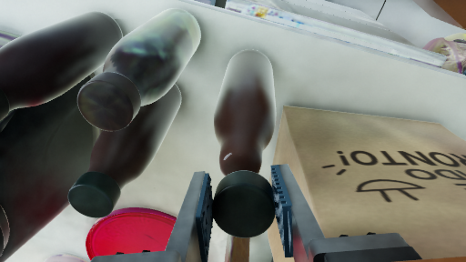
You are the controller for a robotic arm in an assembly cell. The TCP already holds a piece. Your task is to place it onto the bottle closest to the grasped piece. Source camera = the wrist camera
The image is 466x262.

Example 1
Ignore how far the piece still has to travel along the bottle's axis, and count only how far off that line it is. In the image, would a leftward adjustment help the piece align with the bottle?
Yes
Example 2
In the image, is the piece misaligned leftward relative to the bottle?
No
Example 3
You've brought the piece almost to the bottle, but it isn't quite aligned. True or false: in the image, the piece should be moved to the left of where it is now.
True
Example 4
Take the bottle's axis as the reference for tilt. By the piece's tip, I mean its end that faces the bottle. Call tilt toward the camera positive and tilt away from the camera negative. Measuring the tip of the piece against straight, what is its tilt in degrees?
-11°
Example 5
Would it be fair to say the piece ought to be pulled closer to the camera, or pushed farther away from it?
pushed
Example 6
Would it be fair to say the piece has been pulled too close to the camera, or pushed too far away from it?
pulled
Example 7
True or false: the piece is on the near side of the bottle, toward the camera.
True
